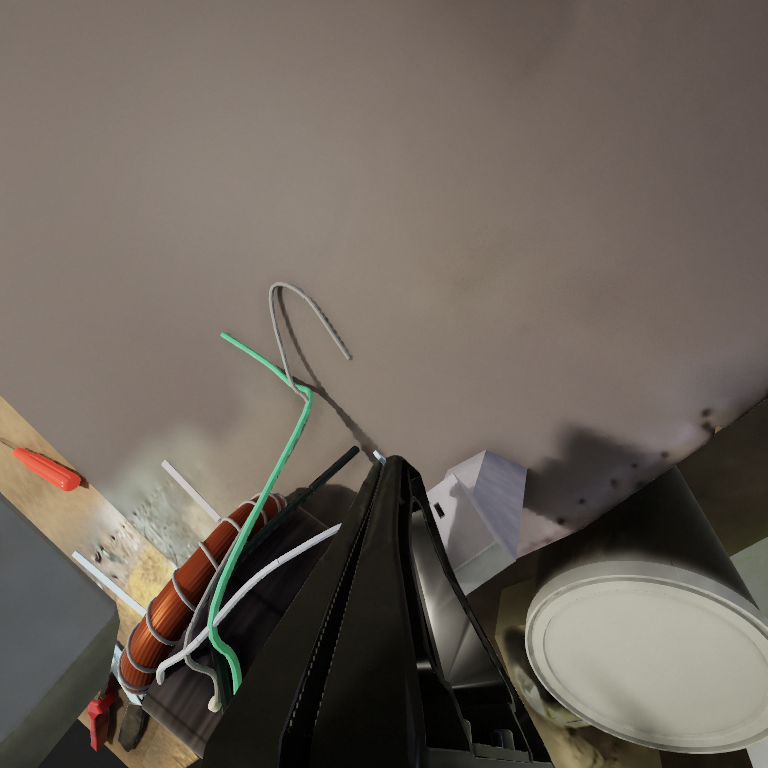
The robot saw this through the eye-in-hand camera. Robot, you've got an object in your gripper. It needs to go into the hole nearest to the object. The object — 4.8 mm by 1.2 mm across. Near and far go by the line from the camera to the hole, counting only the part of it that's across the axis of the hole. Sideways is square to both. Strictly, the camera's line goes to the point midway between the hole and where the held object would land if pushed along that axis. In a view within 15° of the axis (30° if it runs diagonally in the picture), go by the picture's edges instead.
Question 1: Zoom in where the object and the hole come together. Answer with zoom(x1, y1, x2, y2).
zoom(380, 470, 480, 570)
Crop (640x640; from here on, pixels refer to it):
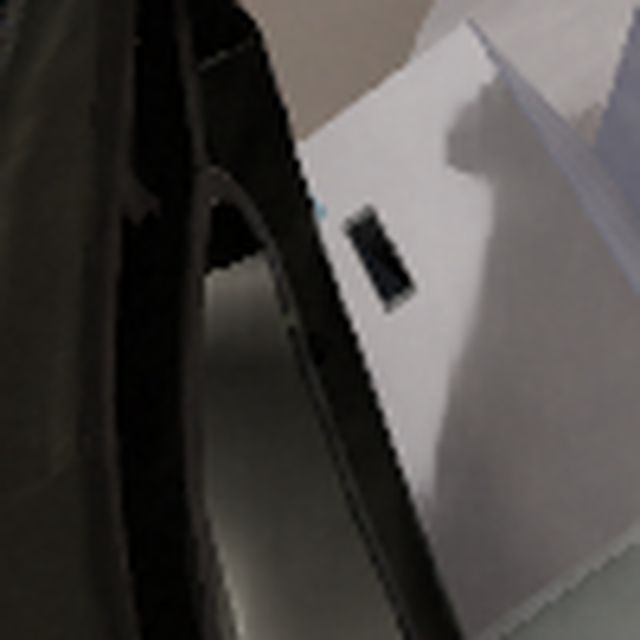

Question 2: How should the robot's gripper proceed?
Twist the object 11.2° clockwise, as seen from its back end. Then guide it straight in.
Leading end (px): (300, 195)
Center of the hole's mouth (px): (379, 257)
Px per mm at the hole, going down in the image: 18.2
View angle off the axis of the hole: 37.0°
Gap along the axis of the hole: 9.0 mm
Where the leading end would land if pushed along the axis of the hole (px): (378, 265)
